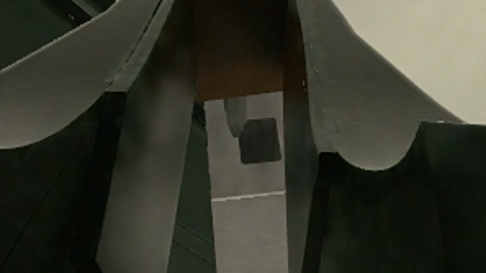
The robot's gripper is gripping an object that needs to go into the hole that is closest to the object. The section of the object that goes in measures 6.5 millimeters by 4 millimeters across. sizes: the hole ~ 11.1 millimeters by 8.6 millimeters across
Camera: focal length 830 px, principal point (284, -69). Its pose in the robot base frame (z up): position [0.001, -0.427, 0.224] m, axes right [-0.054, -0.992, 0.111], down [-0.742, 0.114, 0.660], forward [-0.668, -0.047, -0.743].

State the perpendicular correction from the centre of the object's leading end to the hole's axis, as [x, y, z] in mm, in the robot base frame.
[-0.4, -5.0, 0.6]

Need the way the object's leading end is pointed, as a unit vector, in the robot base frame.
[-1.00, 0.09, 0.00]

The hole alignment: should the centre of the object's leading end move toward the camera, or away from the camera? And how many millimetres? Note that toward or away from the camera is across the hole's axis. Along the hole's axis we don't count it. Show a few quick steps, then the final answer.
Leading end at (235, 131), hole at (258, 140)
Gap along the axis ≈ 3.3 mm
Pushed straight in, it lands at (235, 140)
Its miss has a component of 1.1 px away from the camera
Scale that way ≈ 3.95 px/mm
Offset = 1.1 / 3.95 = 0.3 mm
Final answer: Toward, 0.3 mm

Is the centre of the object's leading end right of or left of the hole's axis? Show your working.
Leading end at (235, 131), hole at (258, 140)
Gap along the axis ≈ 3.3 mm
Pushed straight in, it lands at (235, 140)
Its miss has a component of 23.3 px left
Scale that way ≈ 4.65 px/mm
Offset = 23.3 / 4.65 = 5.0 mm
Final answer: Left

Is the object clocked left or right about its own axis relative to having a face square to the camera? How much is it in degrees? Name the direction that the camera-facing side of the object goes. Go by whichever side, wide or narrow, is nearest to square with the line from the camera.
Right, 8°

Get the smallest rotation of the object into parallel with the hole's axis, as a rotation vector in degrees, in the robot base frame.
[0, 0, 1]
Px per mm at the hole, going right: 4.7
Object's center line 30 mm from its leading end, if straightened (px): (231, 37)
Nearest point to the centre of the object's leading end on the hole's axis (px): (258, 131)
